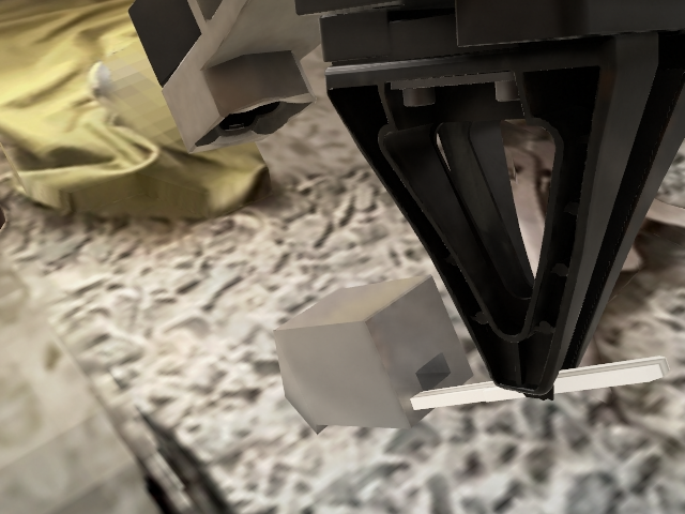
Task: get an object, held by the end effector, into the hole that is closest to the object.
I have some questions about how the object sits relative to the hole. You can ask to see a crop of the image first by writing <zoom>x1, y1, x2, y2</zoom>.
<zoom>340, 314, 540, 514</zoom>
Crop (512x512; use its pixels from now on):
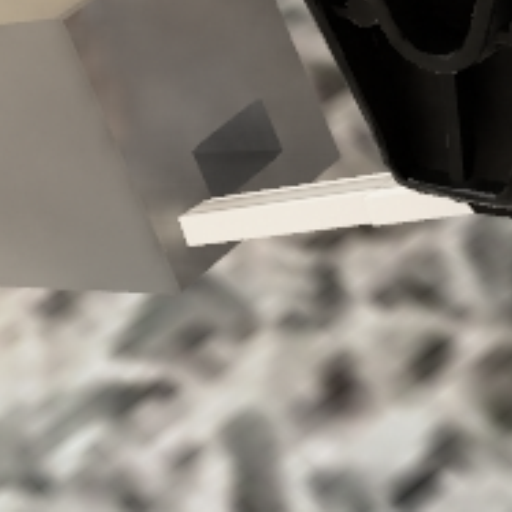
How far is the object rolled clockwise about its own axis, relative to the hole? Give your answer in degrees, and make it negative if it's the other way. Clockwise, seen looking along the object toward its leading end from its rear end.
8
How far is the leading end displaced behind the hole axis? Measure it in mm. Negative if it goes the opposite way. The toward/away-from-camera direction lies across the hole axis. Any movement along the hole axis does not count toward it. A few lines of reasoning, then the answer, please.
Leading end at (196, 222), hole at (238, 150)
Gap along the axis ≈ 1.9 mm
Pushed straight in, it lands at (182, 222)
Its miss has a component of 57.5 px toward the viewer
Scale that way ≈ 7.18 px/mm
Offset = 57.5 / 7.18 = 8.0 mm
Final answer: -8.0
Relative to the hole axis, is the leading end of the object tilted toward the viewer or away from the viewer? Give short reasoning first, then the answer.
If it were straight, the object would be seen about 43° from end-on
It's seen about 48° from end-on
Its rear end leans 48 - 43 = 5° away from the viewer, so its leading end points toward the viewer
Final answer: toward
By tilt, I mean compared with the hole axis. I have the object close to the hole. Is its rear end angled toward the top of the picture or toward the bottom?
Top
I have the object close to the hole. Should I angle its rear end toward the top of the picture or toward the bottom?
Bottom
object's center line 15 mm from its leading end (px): (313, 206)
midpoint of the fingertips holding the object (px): (496, 164)
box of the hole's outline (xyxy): [191, 96, 283, 207]
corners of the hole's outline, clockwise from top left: (191, 149), (260, 96), (283, 152), (216, 207)
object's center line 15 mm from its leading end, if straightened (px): (306, 223)
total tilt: 8°
